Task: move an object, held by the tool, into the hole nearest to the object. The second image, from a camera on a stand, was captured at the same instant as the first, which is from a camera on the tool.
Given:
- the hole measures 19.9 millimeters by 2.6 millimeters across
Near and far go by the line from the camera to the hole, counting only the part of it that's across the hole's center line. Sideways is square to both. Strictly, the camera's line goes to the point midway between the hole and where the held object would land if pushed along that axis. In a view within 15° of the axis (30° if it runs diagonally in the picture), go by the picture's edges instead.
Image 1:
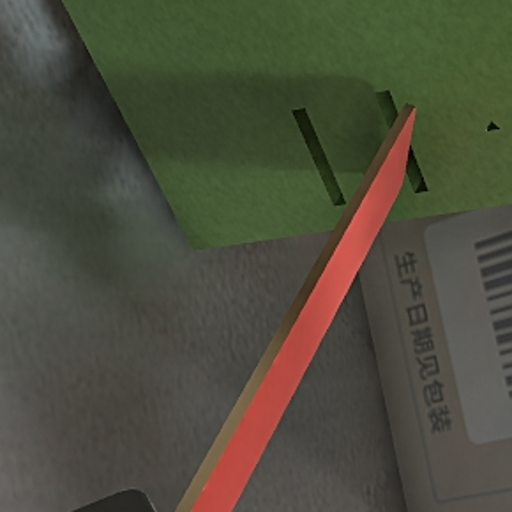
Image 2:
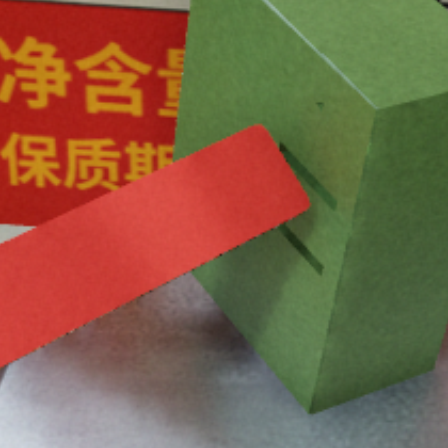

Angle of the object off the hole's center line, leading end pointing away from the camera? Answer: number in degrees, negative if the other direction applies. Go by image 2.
0
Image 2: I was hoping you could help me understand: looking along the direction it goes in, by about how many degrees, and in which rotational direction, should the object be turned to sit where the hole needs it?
31° counterclockwise
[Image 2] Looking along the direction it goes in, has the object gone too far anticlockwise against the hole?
No
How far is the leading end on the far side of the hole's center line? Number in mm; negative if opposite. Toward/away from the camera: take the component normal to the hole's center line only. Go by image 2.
0
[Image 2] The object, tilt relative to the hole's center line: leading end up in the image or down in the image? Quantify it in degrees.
10° up
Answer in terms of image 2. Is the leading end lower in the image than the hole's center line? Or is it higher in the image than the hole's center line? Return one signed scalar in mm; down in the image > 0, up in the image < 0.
-3
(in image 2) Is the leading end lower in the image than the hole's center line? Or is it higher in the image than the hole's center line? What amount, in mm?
3 mm higher
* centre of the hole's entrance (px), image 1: (402, 143)
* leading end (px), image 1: (405, 144)
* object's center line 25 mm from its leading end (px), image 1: (348, 248)
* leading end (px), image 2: (286, 165)
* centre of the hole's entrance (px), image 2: (307, 176)
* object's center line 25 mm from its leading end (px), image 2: (179, 218)
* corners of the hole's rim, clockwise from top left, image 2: (280, 141), (337, 201), (335, 212), (278, 152)
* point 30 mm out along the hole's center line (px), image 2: (169, 213)
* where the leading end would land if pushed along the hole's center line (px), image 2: (304, 160)
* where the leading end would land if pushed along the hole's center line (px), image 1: (411, 131)
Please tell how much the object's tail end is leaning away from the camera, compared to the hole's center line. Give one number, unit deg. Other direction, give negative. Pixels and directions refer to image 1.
10
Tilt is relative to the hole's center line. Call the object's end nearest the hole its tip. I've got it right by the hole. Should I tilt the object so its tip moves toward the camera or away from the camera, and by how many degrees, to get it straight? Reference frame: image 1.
Tip away from the camera, 10°
